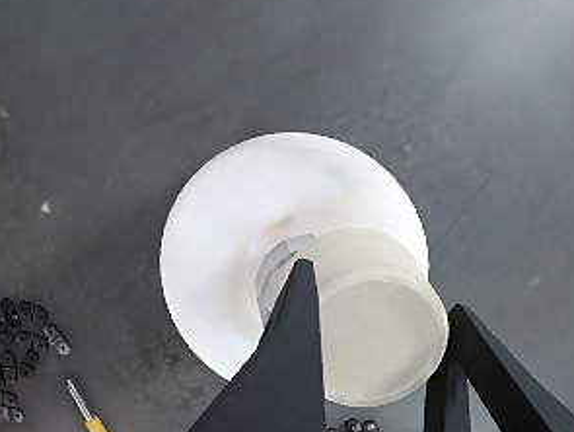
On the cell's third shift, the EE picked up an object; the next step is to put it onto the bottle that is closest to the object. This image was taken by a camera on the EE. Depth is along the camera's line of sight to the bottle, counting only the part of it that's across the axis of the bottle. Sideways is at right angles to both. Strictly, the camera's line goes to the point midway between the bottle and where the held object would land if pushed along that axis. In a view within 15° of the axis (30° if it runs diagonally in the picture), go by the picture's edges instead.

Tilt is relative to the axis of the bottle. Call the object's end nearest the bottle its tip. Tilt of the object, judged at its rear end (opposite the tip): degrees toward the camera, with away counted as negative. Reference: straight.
-5.6°

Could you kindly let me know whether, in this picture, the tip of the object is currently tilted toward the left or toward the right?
The tip is tilted toward the right.

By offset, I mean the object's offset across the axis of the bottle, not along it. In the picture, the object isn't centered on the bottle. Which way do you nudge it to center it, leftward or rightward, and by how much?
Leftward, 9.0 mm
